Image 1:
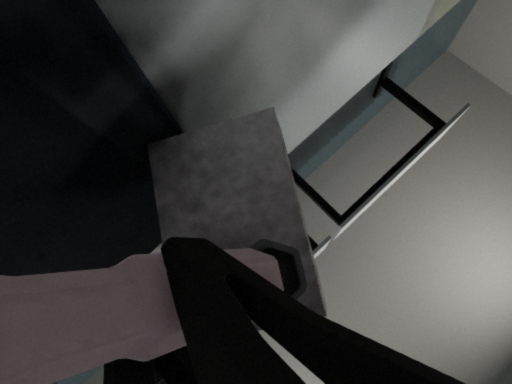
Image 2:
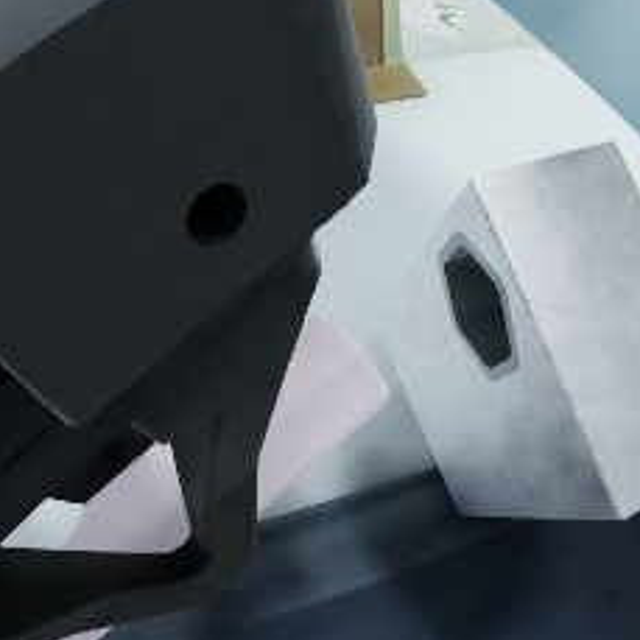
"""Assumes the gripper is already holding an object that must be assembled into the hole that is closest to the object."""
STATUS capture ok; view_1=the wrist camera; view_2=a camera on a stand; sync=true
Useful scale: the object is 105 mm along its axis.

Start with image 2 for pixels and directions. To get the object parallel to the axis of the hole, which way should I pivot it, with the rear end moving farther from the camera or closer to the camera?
farther
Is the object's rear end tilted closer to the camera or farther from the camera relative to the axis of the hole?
closer
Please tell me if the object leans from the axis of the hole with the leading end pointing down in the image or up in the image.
up
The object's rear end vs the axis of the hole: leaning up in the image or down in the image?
down
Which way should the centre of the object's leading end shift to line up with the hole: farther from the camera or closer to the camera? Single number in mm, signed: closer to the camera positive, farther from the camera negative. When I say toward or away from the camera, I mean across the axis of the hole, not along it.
-0.6
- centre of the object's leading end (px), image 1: (256, 280)
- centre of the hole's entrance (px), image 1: (269, 276)
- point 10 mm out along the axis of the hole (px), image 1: (265, 276)
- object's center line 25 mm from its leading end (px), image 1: (215, 289)
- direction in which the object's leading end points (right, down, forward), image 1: [0.48, 0.11, 0.87]
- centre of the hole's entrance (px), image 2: (475, 308)
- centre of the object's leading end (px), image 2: (353, 357)
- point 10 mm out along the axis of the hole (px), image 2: (430, 325)
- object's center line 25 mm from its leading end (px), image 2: (248, 445)
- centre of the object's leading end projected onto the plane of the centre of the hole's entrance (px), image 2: (477, 310)
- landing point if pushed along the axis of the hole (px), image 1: (268, 277)
